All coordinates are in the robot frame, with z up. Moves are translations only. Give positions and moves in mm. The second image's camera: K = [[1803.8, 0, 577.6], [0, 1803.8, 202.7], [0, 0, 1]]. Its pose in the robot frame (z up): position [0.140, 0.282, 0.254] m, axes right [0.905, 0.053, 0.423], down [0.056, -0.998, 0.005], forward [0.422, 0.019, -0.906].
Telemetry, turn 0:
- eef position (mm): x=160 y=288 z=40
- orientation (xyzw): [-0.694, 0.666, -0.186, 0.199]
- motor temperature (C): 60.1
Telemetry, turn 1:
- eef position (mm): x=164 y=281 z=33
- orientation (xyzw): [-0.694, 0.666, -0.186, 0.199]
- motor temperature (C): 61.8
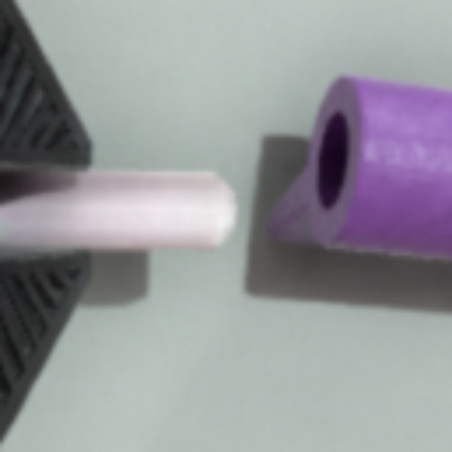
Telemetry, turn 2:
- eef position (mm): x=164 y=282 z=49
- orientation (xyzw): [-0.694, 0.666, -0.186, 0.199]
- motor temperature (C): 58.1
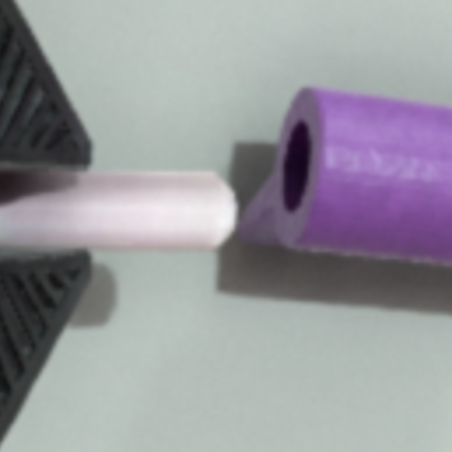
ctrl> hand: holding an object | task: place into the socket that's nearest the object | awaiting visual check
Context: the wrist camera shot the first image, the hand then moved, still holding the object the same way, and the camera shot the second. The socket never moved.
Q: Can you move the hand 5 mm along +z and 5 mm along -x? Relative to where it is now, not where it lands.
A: x=-5 y=0 z=5
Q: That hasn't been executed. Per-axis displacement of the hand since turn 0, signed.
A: x=4 y=-6 z=9
